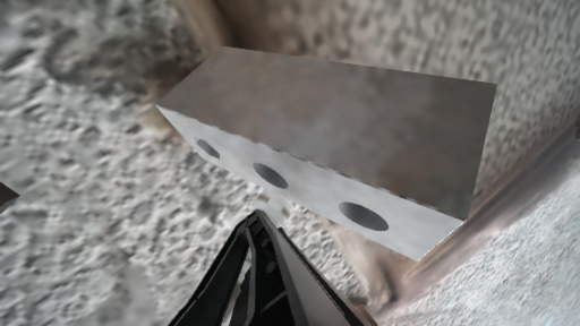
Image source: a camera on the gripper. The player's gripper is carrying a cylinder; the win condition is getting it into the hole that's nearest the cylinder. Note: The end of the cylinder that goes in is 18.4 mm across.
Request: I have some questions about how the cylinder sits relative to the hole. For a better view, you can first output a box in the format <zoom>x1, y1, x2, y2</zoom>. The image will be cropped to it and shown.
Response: <zoom>230, 130, 350, 250</zoom>
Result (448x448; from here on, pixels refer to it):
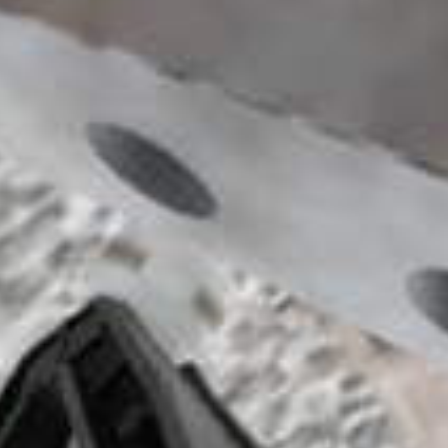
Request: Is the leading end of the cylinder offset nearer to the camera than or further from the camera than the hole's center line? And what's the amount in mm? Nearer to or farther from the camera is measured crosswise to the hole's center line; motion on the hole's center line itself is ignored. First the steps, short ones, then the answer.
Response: Leading end at [183, 251], hole at [150, 172]
Gap along the axis ≈ 5.6 mm
Pushed straight in, it lands at [206, 216]
Its miss has a component of 5.3 px further from the camera
Scale that way ≈ 2.37 px/mm
Offset = 5.3 / 2.37 = 2.2 mm
So: further, 2.2 mm
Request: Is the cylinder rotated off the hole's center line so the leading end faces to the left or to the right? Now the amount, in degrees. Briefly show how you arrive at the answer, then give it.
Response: Leading end at [183, 251]
10 mm back along its center line: [142, 317]
If it were straight, that would be at [141, 316]
The difference has a component of 1.2 px to the right
At about 8.02 px/mm, that's 1.2 / 8.02 = 0.1 mm
Its back end leans asin(0.1 / 10) = 1° that way, so its leading end points to the left
So: left, 1 deg
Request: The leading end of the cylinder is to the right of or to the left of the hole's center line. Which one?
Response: right
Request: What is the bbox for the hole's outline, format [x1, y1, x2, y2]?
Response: [85, 121, 217, 219]
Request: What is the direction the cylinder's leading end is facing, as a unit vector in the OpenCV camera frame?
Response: [0.50, -0.77, 0.39]
